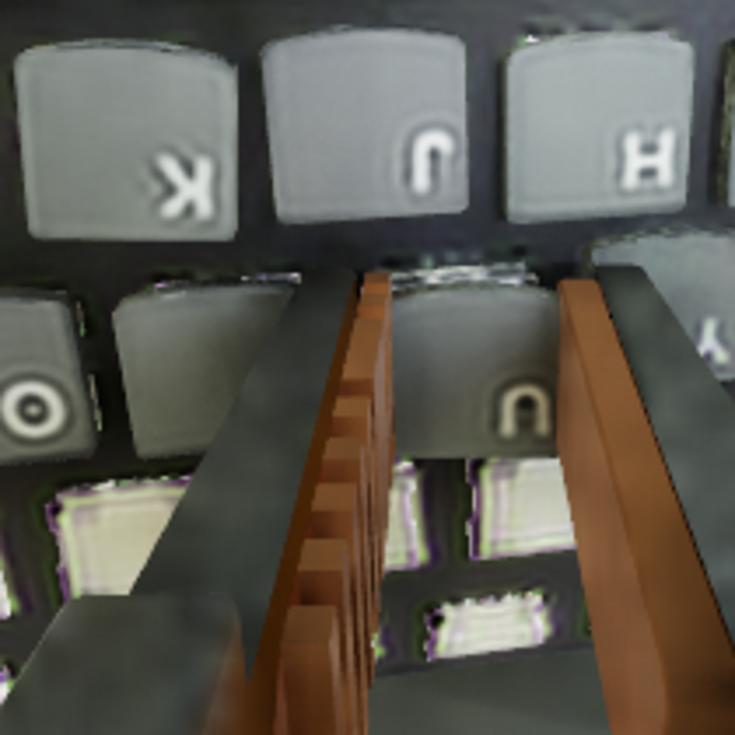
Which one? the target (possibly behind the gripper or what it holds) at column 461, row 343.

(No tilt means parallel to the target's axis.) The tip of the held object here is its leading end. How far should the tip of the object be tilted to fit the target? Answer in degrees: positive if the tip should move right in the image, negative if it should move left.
-7°
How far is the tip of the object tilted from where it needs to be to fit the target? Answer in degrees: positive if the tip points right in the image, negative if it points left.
+7°
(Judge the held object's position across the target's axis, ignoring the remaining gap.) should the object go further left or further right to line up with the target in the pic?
further left
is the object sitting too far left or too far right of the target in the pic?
too far right
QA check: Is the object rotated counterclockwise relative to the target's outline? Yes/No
No
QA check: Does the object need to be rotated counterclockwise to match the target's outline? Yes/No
Yes
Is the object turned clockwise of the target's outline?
Yes.
